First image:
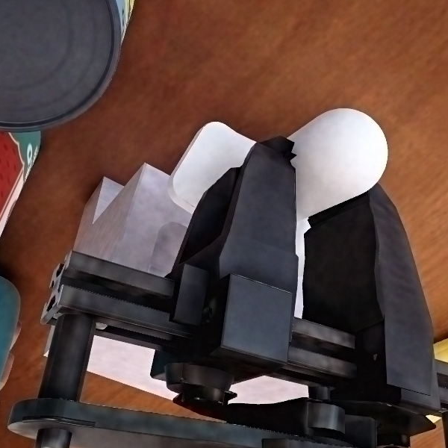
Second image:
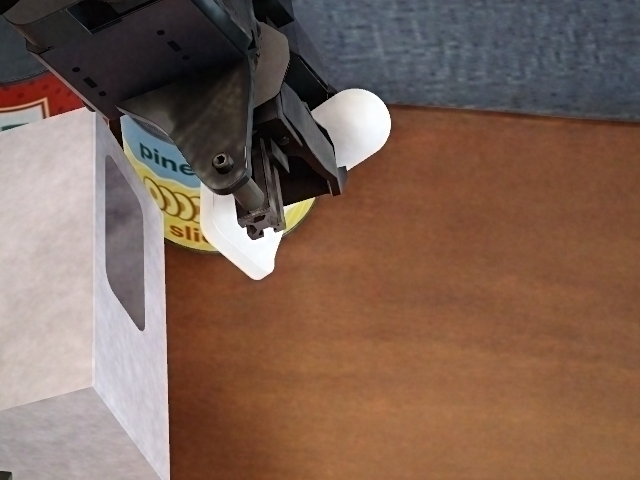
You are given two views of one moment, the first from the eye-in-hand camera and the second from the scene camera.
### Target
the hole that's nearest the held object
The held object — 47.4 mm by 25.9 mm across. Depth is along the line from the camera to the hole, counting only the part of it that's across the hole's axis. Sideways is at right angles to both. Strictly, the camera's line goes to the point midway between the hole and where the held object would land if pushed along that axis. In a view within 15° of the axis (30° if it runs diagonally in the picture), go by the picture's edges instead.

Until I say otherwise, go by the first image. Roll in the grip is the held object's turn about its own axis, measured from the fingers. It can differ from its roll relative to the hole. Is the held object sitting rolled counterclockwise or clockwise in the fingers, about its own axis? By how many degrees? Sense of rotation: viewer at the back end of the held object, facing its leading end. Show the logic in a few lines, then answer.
Across its leading end, its midline runs from x=182, y=155 to x=317, y=247
Square in the fingers, that would run from x=174, y=173 to x=322, y=229
So it's rolled about 14° clockwise
=> 14° clockwise
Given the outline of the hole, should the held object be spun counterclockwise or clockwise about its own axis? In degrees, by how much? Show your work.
Across its leading end, its midline runs from x=182, y=155 to x=317, y=247
Matched to the hole, that would run from x=176, y=167 to x=321, y=236
So it's rolled about 9° clockwise
=> 9° counterclockwise
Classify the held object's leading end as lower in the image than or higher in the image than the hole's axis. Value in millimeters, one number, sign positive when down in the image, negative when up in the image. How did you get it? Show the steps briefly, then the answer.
Leading end at x=252, y=203, hole at x=223, y=284
Gap along the axis ≈ 28.8 mm
Pushed straight in, it lands at x=200, y=248
Its miss has a component of 42.5 px up in the image
Scale that way ≈ 3.22 px/mm
Offset = 42.5 / 3.22 = 13.2 mm
=> -13.2
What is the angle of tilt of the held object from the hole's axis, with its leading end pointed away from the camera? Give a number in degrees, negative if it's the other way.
20
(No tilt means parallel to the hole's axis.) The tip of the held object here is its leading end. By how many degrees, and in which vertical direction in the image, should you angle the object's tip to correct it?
7° down
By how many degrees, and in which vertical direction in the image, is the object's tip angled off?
7° up
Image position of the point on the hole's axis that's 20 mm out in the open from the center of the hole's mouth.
x=260, y=256
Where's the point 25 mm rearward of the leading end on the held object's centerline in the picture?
x=295, y=181
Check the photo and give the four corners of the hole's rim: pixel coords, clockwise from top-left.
x=163, y=215, x=290, y=277, x=283, y=352, x=141, y=292
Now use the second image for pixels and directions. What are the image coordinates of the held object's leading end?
x=230, y=207
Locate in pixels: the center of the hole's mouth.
x=125, y=242
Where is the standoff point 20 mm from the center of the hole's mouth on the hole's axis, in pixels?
x=191, y=223
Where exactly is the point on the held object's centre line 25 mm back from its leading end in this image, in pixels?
x=296, y=161
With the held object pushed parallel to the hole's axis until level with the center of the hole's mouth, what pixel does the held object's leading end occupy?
x=136, y=233
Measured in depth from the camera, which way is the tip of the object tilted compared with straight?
Away from the camera
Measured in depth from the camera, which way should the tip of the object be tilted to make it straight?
Toward the camera
